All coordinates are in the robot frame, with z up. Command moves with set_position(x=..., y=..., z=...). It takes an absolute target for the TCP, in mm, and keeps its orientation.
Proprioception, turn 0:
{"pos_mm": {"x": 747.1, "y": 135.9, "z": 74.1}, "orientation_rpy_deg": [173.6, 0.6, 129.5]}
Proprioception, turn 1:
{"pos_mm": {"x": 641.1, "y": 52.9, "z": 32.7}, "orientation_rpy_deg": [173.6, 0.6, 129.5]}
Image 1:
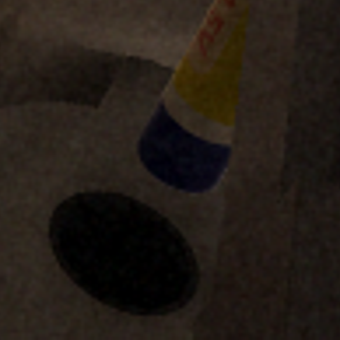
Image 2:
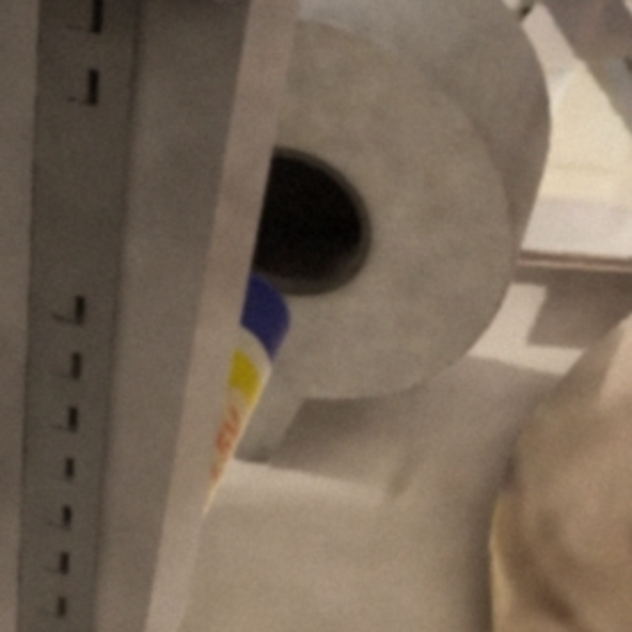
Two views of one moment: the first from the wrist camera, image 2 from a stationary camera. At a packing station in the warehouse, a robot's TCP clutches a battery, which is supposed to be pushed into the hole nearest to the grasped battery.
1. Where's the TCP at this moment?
{"x": 641.1, "y": 52.9, "z": 32.7}
